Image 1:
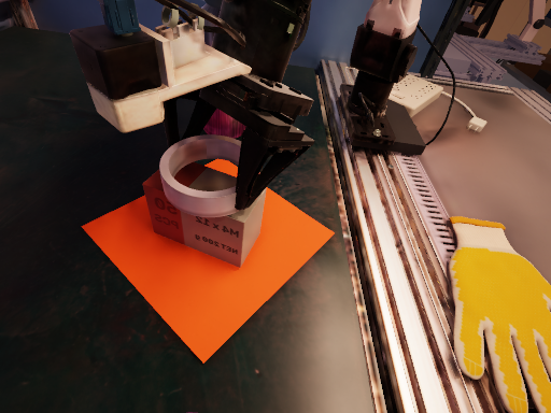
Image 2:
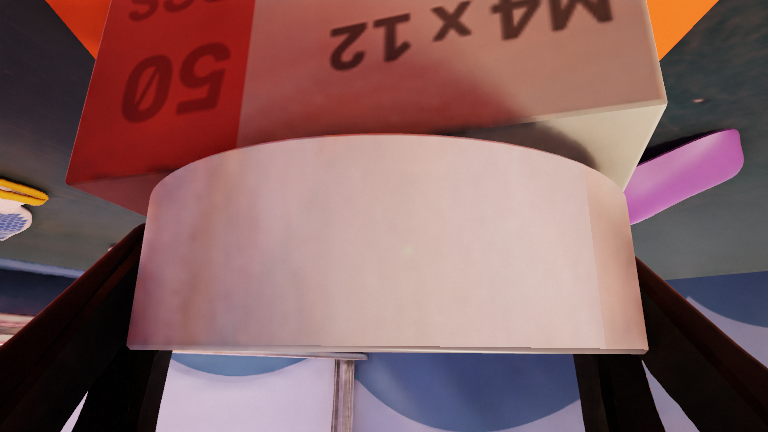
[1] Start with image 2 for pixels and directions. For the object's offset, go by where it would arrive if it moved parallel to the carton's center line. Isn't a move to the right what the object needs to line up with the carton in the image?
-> No

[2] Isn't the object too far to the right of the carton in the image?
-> Yes

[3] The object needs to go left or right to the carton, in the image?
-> Left

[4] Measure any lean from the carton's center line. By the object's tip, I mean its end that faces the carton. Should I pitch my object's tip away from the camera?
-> Yes.

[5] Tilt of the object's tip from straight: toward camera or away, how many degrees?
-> Toward, 2°

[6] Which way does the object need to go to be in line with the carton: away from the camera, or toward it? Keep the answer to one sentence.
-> It needs to go away from the camera.

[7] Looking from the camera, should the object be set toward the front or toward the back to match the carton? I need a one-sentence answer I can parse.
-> It should be set toward the back.

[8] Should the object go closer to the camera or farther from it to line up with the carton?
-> Farther
